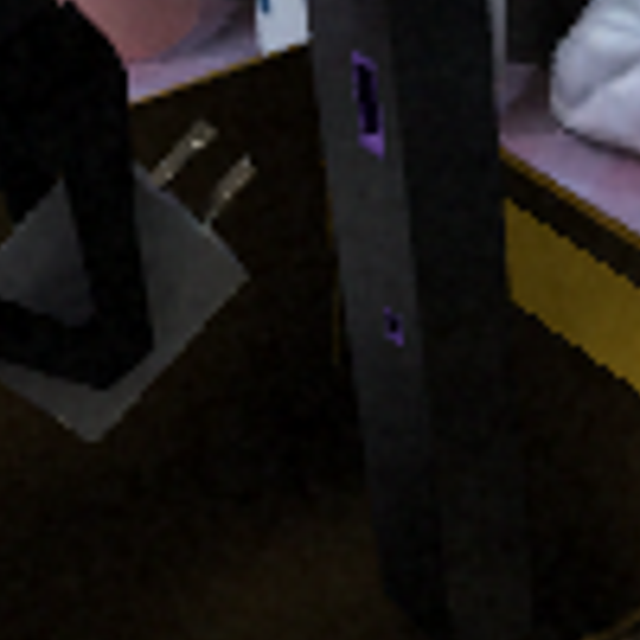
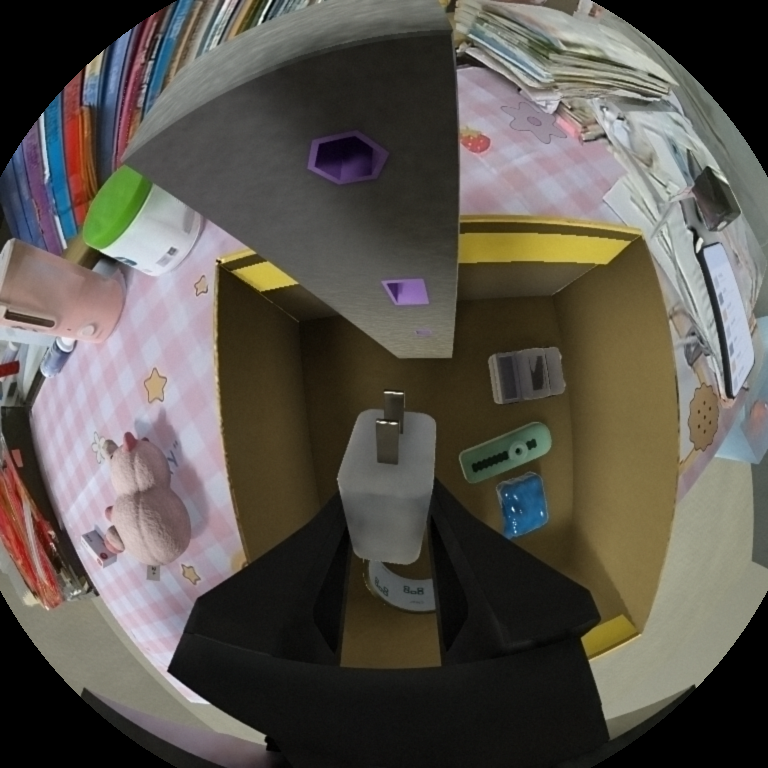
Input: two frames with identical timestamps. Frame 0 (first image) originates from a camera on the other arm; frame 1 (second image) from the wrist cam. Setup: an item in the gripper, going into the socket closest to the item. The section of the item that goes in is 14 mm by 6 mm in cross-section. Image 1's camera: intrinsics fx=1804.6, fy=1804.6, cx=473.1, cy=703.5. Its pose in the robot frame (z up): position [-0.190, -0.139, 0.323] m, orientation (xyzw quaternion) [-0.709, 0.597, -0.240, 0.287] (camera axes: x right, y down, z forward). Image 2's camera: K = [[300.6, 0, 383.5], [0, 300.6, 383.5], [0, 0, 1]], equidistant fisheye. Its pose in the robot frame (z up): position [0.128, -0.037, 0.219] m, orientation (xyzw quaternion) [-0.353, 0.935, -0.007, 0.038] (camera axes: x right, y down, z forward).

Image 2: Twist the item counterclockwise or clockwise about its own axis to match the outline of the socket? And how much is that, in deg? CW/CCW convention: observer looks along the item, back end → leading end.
3° counterclockwise
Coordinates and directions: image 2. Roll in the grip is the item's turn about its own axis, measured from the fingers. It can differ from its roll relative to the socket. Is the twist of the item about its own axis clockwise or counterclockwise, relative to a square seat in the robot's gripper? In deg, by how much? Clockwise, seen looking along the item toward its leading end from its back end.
9° counterclockwise
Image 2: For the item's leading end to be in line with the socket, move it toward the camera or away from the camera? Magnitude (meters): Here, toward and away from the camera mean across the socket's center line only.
0.0027 m toward
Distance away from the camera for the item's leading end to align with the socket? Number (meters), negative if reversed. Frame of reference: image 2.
-0.0027
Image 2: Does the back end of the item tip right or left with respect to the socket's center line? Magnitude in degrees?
0°
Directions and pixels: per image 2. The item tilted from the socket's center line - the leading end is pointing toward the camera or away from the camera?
toward
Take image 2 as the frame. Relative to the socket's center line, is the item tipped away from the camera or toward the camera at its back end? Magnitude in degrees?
37° away
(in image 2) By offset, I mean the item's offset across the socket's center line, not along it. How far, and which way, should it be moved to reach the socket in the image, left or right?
4.2 mm right
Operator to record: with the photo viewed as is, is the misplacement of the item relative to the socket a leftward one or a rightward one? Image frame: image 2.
Leftward
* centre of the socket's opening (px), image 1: (368, 104)
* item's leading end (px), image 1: (230, 145)
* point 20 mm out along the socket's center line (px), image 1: (280, 129)
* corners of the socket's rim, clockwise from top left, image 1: (354, 59), (373, 70), (381, 149), (363, 137)
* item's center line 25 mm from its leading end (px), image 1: (147, 237)
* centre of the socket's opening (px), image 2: (407, 293)
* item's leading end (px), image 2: (391, 404)
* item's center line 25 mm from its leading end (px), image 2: (390, 466)
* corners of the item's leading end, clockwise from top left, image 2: (384, 388), (405, 390), (399, 423), (375, 421)
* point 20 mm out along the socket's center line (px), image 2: (407, 368)
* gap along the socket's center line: 0.0294 m
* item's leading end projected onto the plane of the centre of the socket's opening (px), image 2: (392, 296)
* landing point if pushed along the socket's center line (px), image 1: (358, 108)
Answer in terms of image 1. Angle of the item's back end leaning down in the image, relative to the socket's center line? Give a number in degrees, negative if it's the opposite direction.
+30
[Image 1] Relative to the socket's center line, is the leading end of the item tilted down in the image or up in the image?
up
